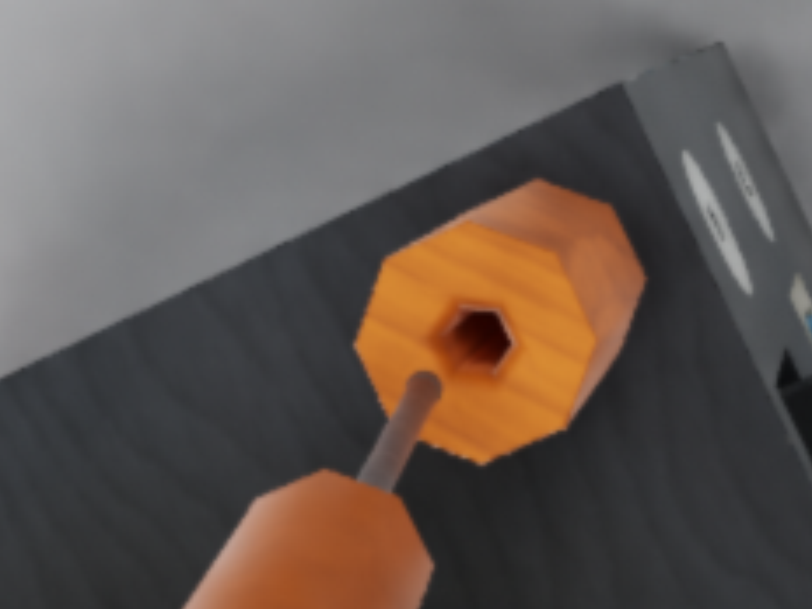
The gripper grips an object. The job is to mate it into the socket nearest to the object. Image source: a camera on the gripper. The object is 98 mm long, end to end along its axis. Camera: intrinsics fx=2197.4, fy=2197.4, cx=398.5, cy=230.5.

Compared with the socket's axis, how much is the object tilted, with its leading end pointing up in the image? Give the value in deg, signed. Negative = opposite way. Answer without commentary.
6

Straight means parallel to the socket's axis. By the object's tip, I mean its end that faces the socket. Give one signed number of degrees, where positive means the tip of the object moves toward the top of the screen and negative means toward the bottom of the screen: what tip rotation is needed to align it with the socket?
-6

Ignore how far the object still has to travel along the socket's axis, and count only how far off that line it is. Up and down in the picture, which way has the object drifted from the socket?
Down

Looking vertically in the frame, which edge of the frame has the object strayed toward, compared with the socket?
The bottom edge

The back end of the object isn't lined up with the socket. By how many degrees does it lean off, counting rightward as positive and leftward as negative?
+3°

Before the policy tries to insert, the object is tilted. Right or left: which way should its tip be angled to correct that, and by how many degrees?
Right, 3 degrees

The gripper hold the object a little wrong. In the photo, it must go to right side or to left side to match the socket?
Right side

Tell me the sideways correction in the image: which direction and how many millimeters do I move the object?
Right, 4.1 mm
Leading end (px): (426, 383)
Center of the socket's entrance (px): (473, 343)
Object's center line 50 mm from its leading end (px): (330, 571)
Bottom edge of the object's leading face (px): (426, 401)
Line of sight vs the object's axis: 18 deg

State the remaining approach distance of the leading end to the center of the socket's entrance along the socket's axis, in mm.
Can't tell exactly from nearly end-on: roughly 0 to 17 mm. A side view would help.
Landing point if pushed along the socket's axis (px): (432, 378)
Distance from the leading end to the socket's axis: 5.5 mm
